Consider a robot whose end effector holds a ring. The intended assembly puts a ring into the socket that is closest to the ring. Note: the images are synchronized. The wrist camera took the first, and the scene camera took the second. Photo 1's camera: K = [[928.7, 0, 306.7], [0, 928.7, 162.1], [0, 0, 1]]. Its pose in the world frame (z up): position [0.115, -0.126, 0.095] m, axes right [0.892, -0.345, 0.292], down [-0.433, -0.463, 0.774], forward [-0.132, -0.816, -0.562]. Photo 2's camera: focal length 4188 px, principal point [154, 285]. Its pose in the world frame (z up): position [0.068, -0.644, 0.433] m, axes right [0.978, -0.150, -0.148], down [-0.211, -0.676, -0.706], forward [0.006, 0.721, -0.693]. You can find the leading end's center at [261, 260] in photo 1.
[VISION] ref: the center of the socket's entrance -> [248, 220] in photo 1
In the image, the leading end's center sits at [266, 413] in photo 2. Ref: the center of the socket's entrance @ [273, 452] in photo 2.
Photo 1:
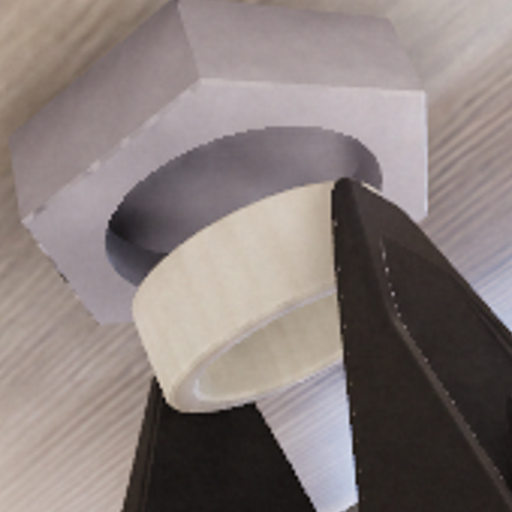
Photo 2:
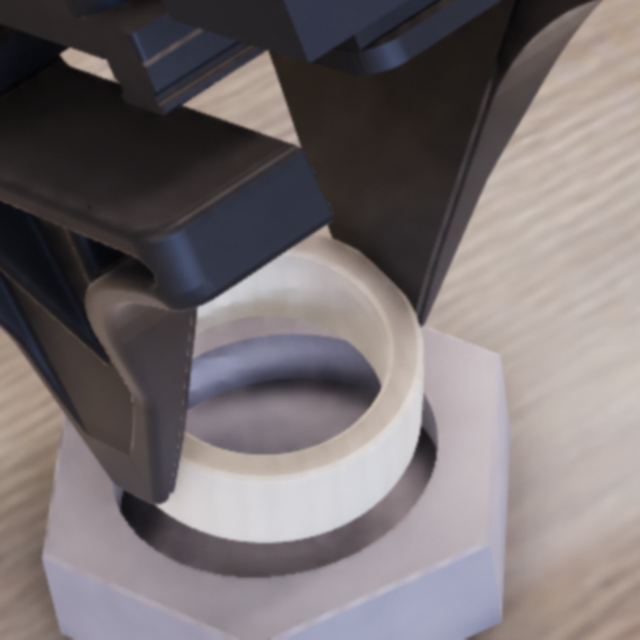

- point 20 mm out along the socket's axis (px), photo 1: [283, 330]
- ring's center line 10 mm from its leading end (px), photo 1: [288, 317]
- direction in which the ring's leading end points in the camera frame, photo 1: [-0.43, -0.80, 0.42]
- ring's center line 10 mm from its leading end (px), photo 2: [265, 370]
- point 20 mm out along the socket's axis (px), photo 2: [254, 351]
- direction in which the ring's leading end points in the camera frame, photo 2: [0.03, 0.60, 0.80]
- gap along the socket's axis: 7.8 mm
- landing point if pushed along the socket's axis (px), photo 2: [273, 452]
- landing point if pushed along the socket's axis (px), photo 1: [248, 220]
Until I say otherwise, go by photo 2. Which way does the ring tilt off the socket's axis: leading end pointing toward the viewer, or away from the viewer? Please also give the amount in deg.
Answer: away, 10°
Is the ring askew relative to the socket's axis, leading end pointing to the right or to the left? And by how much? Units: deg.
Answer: left, 6°
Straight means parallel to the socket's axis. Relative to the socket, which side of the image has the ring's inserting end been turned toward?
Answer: Left
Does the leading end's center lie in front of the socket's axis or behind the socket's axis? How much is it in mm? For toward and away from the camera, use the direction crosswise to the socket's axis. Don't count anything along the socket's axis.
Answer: 0.0 mm
